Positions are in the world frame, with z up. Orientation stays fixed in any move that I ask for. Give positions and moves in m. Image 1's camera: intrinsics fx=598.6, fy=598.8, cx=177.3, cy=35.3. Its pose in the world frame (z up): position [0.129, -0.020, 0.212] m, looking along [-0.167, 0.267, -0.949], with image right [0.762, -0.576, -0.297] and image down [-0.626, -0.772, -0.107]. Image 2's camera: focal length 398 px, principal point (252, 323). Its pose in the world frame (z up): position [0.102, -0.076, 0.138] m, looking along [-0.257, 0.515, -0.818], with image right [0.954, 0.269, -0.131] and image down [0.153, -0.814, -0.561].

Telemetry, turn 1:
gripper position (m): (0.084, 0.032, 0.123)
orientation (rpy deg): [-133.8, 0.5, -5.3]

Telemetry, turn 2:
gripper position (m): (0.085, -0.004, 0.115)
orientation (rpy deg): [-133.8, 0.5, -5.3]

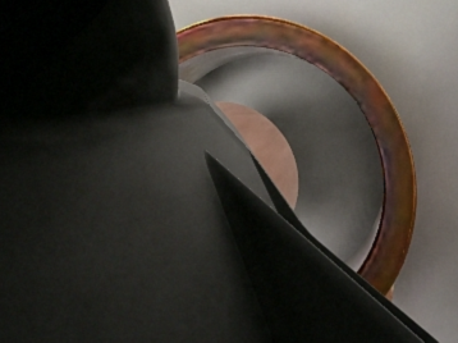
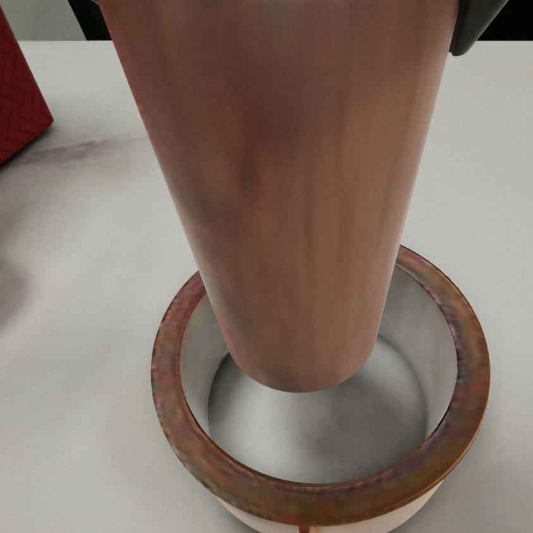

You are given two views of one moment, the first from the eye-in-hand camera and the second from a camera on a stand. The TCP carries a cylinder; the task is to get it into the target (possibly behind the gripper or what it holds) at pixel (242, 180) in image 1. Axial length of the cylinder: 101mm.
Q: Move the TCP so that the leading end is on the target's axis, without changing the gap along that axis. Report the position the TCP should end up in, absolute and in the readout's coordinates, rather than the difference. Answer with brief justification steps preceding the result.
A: Now at (0.085, -0.004, 0.115)
Move by (0.004, -0.004, 0.000)
x: 0.085 + 0.004 = 0.089
y: -0.004 - 0.004 = -0.008
z: 0.115 + 0.000 = 0.115
Answer: (0.089, -0.008, 0.115)
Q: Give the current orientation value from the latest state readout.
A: [-133.8, 0.5, -5.3]
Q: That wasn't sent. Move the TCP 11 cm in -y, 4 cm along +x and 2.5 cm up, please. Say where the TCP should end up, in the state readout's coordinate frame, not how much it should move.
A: (0.125, -0.114, 0.140)
